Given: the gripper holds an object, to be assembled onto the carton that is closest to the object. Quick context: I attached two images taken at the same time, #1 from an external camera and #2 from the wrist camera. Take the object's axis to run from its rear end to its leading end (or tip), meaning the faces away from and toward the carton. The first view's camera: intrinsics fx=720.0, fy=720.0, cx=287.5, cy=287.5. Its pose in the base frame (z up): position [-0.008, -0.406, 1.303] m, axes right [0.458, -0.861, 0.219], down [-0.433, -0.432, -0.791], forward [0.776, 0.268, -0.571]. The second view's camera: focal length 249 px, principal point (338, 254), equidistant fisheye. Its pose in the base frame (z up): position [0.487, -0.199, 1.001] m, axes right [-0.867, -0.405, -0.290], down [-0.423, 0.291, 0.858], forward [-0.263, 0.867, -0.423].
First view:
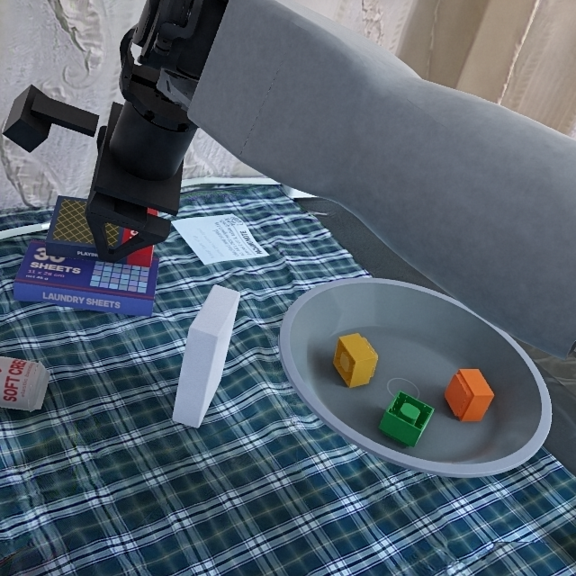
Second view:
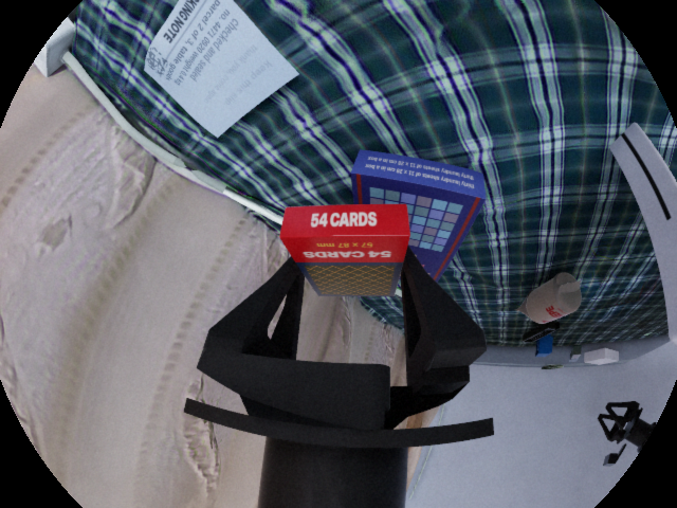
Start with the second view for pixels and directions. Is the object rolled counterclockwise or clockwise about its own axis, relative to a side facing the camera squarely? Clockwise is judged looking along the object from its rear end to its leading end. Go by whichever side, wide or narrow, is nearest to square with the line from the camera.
Counterclockwise
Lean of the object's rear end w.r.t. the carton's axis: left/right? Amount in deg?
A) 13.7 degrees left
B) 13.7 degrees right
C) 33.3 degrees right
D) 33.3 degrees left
B
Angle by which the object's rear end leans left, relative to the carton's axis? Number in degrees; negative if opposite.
-13.7
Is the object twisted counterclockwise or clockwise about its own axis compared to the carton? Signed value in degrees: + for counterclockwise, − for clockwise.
0.4
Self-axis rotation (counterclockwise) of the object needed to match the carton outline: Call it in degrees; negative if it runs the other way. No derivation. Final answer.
-0.4
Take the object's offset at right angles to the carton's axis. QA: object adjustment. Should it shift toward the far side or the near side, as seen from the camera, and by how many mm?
Far side, 2.5 mm
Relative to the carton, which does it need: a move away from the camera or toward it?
away
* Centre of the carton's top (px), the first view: (90, 268)
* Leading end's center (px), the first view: (103, 238)
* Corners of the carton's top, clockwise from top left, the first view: (30, 238), (160, 257), (154, 301), (12, 282)
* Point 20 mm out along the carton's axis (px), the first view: (92, 250)
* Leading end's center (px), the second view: (352, 248)
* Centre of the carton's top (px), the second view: (405, 246)
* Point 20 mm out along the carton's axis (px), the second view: (400, 273)
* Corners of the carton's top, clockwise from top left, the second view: (349, 172), (487, 199), (434, 288), (359, 271)
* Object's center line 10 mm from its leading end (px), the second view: (351, 263)
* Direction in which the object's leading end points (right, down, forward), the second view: [0.05, -0.90, 0.44]
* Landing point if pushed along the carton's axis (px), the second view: (357, 232)
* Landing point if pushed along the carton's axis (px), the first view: (102, 249)
